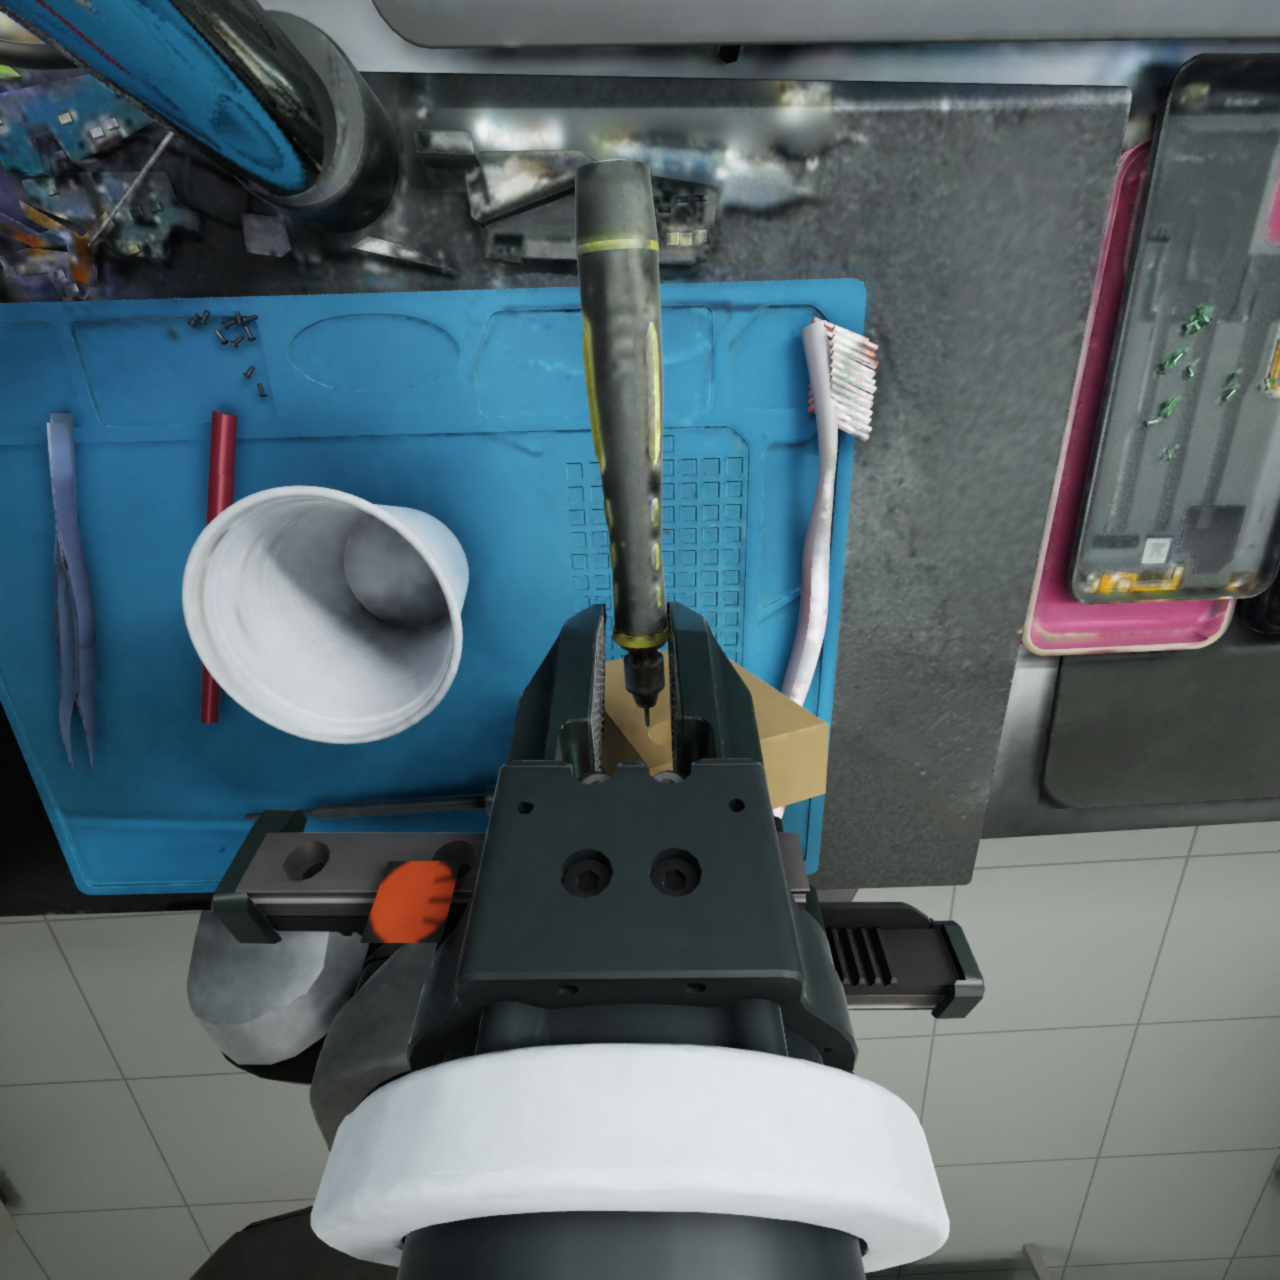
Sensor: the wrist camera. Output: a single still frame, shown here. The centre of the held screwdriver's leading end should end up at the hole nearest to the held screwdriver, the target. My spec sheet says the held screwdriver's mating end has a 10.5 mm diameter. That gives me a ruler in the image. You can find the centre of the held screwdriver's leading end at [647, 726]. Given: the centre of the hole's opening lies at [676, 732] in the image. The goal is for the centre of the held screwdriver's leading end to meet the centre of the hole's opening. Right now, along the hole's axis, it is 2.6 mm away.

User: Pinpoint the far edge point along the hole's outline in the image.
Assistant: [674, 719]
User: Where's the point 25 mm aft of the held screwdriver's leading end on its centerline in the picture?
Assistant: [642, 644]
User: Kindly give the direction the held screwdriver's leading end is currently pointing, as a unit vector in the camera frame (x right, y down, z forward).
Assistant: [0.06, 0.90, 0.44]
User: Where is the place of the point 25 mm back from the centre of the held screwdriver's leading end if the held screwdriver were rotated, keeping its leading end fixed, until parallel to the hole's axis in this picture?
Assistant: [642, 640]
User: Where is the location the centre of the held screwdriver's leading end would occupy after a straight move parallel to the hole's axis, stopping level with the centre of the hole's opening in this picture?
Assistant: [648, 734]
